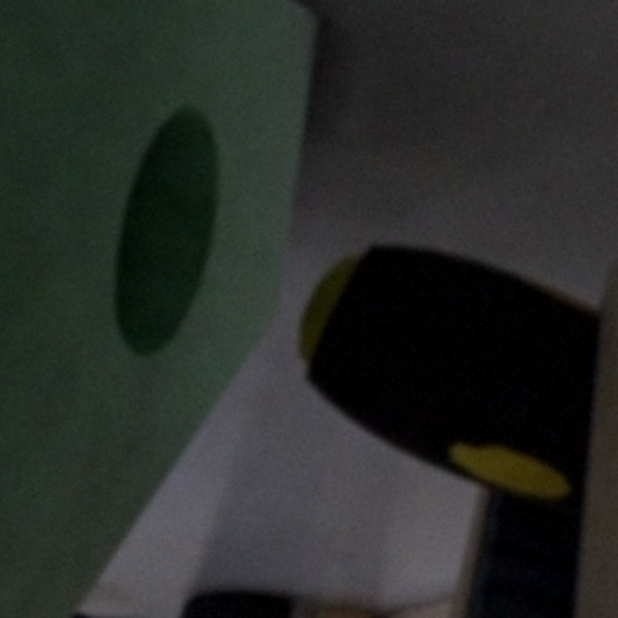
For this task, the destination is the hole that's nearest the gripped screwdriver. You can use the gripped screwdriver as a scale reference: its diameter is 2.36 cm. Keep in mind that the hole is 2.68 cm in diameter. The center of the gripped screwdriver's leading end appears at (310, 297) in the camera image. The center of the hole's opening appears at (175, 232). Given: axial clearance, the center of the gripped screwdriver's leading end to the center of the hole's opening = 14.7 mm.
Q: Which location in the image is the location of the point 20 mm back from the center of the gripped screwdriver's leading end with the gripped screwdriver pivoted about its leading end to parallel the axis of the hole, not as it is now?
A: (494, 326)

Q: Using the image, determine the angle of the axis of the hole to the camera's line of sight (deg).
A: 72.9

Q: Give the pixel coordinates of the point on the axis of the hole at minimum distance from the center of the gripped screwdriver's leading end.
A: (322, 257)

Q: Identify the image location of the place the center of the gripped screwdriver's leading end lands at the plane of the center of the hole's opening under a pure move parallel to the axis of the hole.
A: (153, 273)

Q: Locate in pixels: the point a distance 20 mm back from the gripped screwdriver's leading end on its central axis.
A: (482, 369)

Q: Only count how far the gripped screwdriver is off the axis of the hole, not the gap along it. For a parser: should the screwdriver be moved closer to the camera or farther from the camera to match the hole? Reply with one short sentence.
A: It should be moved farther from the camera.

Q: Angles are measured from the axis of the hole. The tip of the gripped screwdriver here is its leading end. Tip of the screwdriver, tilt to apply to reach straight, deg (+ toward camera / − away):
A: 2.4°

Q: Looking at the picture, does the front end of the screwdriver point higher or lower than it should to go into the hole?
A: higher
